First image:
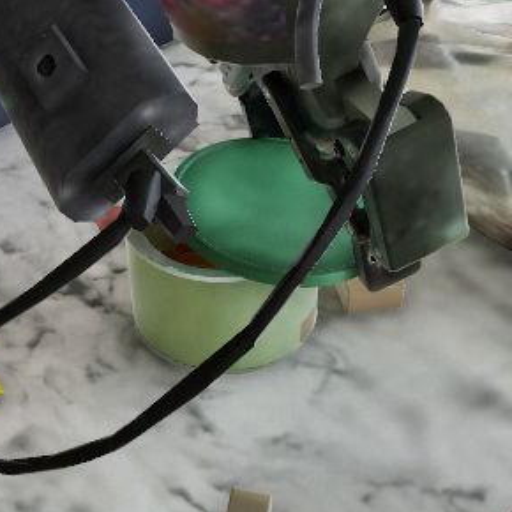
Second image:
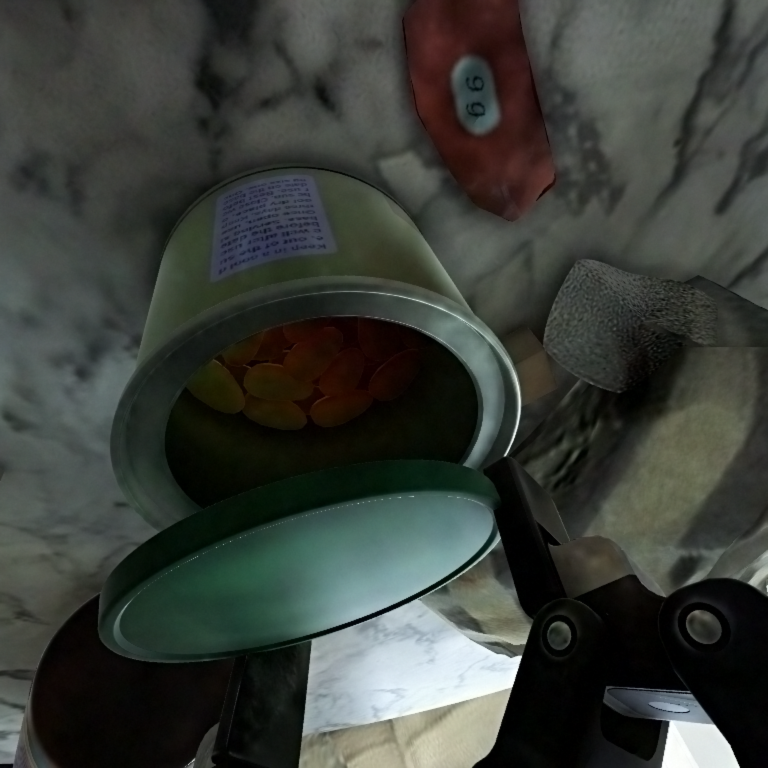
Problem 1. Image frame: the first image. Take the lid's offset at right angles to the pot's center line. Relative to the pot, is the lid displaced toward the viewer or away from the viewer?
Toward the viewer
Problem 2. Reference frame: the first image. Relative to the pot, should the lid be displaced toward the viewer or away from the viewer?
Away from the viewer
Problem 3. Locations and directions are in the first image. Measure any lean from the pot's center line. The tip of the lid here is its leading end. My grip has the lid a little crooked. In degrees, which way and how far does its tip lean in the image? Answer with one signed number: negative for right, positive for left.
10°
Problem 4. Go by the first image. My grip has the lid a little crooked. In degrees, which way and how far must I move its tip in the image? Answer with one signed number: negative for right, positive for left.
-10°
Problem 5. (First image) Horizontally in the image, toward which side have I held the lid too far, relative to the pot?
The right.
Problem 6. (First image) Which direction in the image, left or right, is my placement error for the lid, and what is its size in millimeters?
Right, 22.2 mm
